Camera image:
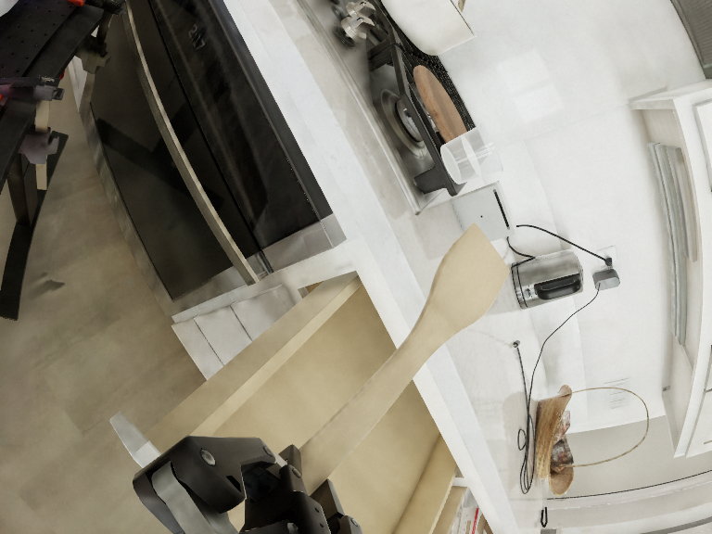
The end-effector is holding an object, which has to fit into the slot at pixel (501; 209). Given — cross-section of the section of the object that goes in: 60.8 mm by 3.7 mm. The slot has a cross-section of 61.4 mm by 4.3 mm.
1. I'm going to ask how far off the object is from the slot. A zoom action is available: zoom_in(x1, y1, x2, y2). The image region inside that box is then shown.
zoom_in(290, 80, 620, 410)
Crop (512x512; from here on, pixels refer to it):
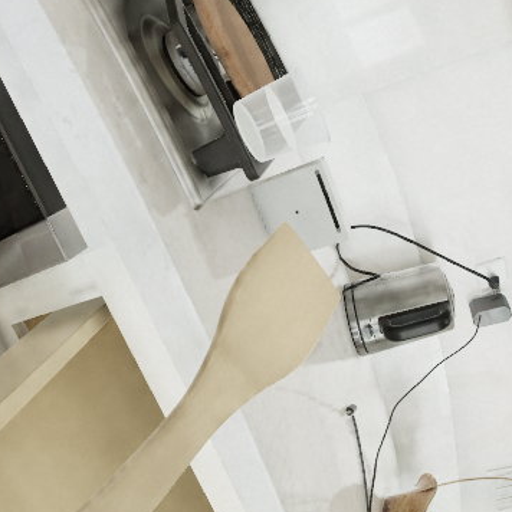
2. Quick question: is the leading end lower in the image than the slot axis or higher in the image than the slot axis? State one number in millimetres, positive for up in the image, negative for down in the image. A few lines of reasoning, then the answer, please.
Leading end at (314, 258), slot at (328, 201)
Gap along the axis ≈ 233.8 mm
Pushed straight in, it lands at (339, 188)
Its miss has a component of 14.4 px up in the image
Scale that way ≈ 0.93 px/mm
Offset = 14.4 / 0.93 = 15.5 mm
Answer: 15.5
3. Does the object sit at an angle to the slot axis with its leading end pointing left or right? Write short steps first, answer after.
Leading end at (314, 258)
50 mm back along its center line: (280, 306)
If it were straight, that would be at (302, 288)
The difference has a component of 18.9 px left
At about 1.84 px/mm, that's 18.9 / 1.84 = 10.3 mm
Its tail end leans asin(10.3 / 50) = 12° that way, so its leading end points right
Answer: Right
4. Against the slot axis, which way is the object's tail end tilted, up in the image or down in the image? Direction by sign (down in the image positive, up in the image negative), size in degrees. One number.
17
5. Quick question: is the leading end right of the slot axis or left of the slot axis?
Right
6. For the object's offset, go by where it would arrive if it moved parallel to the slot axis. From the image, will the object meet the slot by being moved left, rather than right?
Yes
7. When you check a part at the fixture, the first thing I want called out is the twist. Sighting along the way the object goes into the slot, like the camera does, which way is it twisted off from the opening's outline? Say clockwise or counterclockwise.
counterclockwise
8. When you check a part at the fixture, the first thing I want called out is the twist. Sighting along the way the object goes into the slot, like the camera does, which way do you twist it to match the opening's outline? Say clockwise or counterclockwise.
clockwise
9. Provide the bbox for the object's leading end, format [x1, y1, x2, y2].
[285, 221, 340, 293]
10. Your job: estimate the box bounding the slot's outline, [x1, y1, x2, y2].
[316, 173, 339, 229]
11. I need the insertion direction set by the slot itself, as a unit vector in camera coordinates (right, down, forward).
[0.50, -0.37, 0.78]
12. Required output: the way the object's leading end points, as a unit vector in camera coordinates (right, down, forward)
[0.65, -0.56, 0.51]
